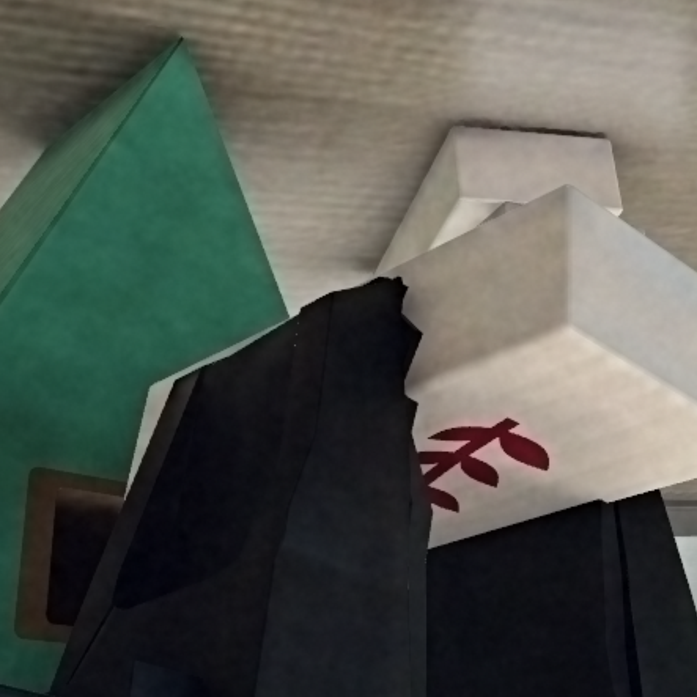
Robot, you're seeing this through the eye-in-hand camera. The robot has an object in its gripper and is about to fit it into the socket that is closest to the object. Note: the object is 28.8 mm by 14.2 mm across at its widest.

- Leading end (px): (239, 485)
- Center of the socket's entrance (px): (164, 568)
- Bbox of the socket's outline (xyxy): [45, 485, 265, 644]
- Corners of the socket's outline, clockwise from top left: (56, 485), (264, 520), (265, 644), (45, 624)
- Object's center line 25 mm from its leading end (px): (389, 429)
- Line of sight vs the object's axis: 40°
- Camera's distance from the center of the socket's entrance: 15.9 cm
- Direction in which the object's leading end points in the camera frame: [-0.70, 0.39, 0.60]
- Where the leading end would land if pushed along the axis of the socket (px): (169, 515)
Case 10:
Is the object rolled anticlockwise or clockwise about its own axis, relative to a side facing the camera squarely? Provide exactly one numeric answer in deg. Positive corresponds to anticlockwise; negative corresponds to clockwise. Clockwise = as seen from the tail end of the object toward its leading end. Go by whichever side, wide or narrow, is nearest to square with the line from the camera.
-35
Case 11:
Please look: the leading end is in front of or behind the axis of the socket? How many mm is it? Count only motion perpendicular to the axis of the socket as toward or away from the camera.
3 mm behind
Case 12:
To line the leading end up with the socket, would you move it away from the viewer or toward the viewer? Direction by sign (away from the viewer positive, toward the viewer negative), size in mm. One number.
-3
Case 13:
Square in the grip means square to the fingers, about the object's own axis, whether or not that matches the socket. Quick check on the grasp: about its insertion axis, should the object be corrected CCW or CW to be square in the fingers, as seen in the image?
CCW
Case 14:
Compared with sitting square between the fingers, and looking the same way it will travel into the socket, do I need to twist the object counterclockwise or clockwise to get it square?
counterclockwise
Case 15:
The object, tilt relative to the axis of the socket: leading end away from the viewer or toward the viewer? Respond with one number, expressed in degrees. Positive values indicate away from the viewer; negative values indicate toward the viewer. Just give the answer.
0
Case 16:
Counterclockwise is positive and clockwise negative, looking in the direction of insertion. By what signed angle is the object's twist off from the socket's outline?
-10°
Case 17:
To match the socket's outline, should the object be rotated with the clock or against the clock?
against
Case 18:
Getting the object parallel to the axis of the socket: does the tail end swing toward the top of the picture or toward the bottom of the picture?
Up
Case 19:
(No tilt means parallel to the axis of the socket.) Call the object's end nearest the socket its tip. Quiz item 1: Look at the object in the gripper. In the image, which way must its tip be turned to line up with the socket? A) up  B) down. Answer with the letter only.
B
